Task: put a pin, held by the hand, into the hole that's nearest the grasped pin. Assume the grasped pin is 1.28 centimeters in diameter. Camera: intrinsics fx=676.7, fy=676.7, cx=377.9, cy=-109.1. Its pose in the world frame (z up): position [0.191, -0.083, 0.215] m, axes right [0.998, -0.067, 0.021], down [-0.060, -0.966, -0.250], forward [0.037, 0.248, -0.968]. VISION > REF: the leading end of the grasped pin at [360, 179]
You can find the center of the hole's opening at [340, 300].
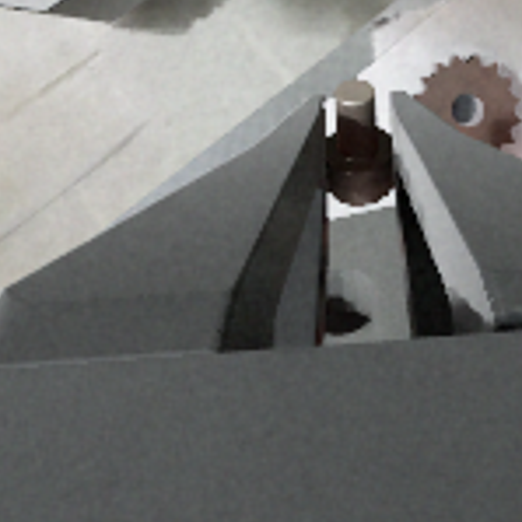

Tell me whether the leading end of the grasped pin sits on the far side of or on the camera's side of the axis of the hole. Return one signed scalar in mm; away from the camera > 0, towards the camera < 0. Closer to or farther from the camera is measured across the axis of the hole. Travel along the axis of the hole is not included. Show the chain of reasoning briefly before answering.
Leading end at [360, 179], hole at [340, 300]
Gap along the axis ≈ 35.0 mm
Pushed straight in, it lands at [370, 327]
Its miss has a component of 30.7 px towards the camera
Scale that way ≈ 4.4 px/mm
Offset = 30.7 / 4.4 = 7.0 mm
=> -7.0
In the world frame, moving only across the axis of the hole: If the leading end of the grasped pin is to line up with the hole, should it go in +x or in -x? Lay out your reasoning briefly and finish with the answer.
Move right ≈ -5.5 mm, along [1.00, 0.02, -0.04]
Move away from the camera ≈ 7.0 mm, along [-0.04, 0.52, -0.85]
x: -5.5 × 1.0 + 7.0 × -0.04 = -5.8 mm
=> -x
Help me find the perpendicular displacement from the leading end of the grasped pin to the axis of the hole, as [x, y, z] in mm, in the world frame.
[-5.8, 3.5, -5.7]
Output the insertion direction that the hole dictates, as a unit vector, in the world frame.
[0.00, -0.85, -0.52]
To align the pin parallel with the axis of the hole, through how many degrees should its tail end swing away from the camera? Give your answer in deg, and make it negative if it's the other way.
5
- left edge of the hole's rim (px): [302, 304]
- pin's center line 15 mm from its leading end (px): [356, 112]
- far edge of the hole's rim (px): [339, 268]
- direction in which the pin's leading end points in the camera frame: [0.04, 0.93, 0.37]
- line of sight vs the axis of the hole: 42°
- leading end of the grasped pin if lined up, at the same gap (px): [329, 157]
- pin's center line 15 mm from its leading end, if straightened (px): [356, 108]
